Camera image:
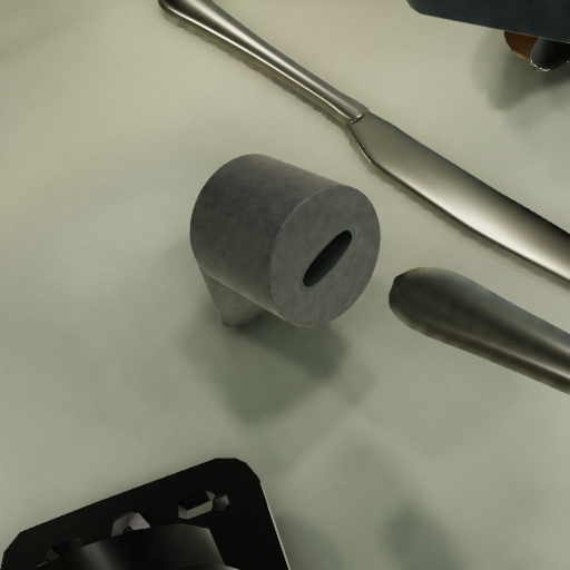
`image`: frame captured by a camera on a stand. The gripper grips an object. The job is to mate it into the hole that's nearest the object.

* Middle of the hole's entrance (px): (327, 258)
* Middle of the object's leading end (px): (397, 283)
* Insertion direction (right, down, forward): [-0.62, -0.34, 0.71]
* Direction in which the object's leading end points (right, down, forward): [-0.61, -0.33, 0.72]
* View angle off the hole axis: 46.9 degrees
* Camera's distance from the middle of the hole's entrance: 22.2 cm
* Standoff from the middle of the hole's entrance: 28 mm
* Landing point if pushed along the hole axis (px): (320, 247)
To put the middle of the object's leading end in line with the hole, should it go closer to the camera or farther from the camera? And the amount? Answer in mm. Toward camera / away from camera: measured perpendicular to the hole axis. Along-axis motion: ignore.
Farther, 4 mm
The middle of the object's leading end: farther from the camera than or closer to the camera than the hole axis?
Closer
